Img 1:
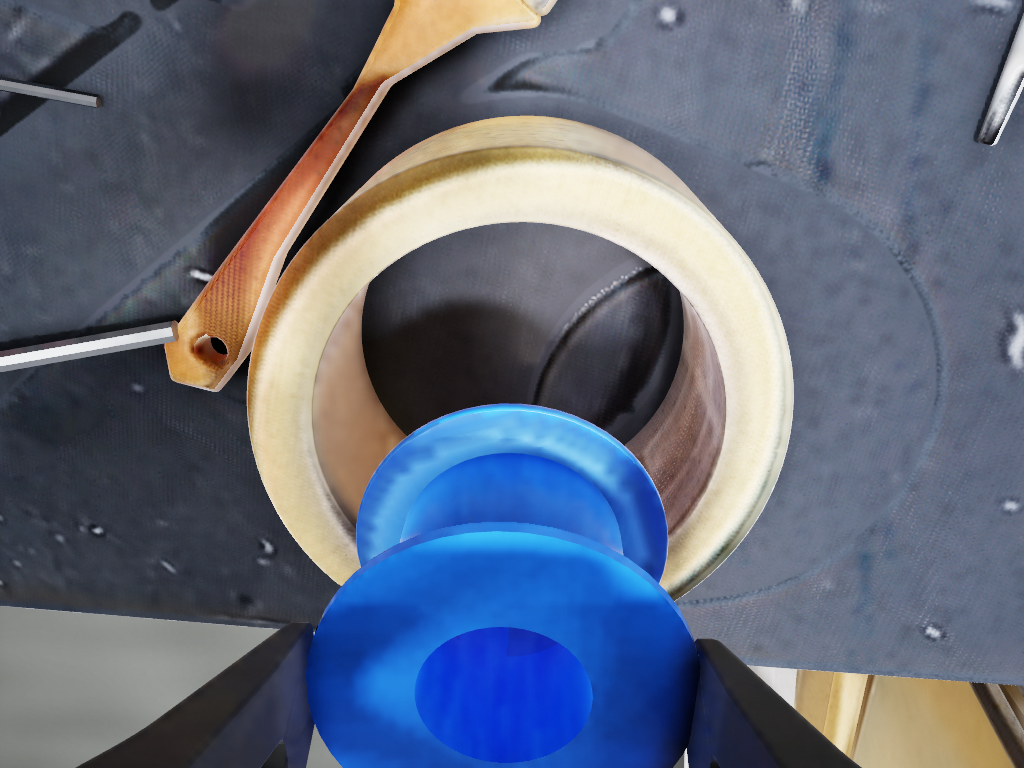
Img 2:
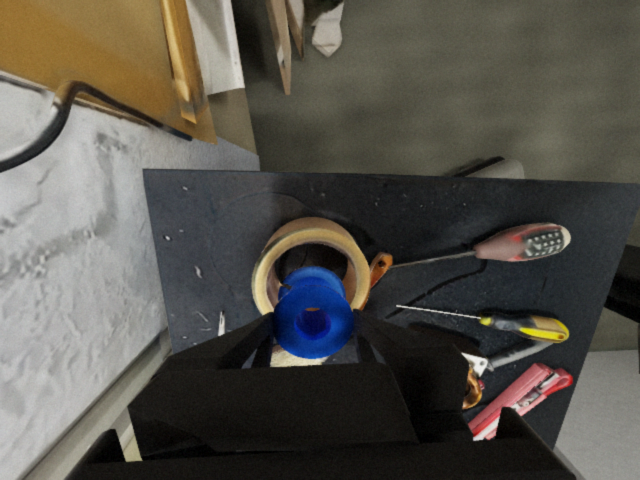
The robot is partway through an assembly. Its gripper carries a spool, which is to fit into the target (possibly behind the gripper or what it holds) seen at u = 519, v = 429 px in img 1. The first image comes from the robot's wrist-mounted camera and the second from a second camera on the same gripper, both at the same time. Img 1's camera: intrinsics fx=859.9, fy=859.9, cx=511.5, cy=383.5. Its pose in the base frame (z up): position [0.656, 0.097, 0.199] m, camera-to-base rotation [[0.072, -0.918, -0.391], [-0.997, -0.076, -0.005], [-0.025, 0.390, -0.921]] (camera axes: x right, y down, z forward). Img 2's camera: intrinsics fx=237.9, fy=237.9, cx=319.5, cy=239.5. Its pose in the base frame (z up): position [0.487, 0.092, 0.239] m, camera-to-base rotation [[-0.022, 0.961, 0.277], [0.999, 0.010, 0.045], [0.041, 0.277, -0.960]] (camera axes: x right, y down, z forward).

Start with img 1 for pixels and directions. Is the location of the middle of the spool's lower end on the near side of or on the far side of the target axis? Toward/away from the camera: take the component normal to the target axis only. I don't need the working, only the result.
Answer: far side

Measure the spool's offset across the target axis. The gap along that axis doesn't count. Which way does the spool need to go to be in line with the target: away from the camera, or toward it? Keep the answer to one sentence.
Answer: It needs to go toward the camera.

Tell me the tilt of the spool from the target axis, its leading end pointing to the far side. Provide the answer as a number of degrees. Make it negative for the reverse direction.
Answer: -1.5

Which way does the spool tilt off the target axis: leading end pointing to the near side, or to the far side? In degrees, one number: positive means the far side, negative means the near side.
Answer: -1.5
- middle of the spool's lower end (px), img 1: [511, 541]
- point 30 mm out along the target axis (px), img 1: [515, 512]
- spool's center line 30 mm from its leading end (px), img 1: [505, 674]
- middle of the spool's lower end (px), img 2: [312, 297]
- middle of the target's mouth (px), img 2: [311, 286]
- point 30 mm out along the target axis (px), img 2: [311, 305]
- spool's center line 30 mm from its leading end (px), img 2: [312, 320]
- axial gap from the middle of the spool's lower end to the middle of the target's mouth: 29 mm
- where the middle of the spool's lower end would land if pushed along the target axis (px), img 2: [311, 280]
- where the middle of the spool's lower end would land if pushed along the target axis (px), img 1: [515, 458]
